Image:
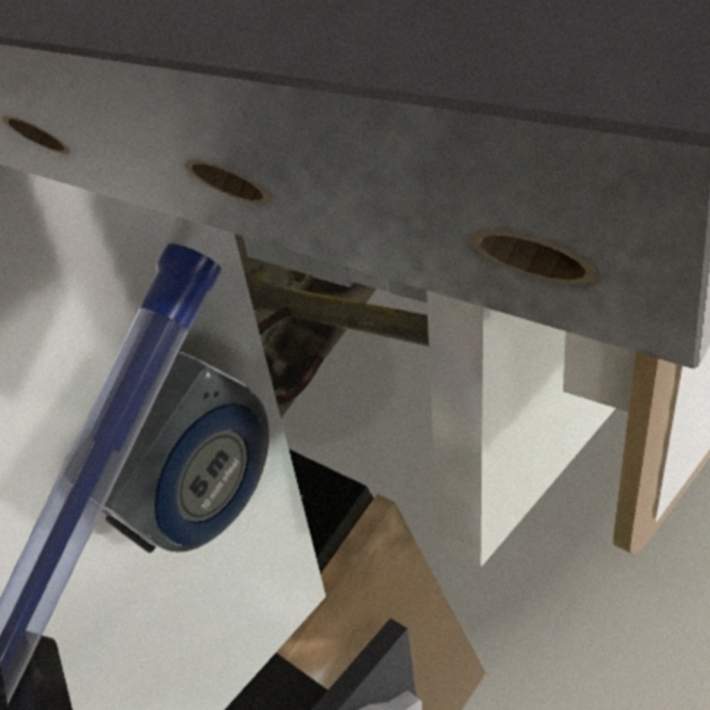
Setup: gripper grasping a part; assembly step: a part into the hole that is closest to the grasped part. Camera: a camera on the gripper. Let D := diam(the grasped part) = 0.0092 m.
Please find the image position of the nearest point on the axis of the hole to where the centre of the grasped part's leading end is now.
(194, 251)
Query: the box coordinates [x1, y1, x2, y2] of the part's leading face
[166, 243, 221, 271]
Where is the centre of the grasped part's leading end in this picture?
(193, 257)
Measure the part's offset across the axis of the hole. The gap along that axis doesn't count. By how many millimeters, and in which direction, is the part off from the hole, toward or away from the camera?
5 mm away from the camera
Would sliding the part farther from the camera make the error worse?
Yes
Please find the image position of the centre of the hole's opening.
(227, 182)
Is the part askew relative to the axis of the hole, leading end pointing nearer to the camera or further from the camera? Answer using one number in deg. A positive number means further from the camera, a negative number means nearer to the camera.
4
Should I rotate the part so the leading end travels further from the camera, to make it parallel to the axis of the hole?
No
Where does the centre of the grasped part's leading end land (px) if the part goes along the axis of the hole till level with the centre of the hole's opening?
(225, 191)
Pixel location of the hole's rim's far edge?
(222, 191)
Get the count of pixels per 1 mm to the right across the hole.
7.3
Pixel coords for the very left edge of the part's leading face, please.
(165, 244)
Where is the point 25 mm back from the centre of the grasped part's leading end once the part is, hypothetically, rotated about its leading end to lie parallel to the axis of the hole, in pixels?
(119, 413)
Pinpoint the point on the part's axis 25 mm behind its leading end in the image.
(118, 413)
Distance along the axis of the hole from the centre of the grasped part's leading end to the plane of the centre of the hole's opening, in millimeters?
10 mm
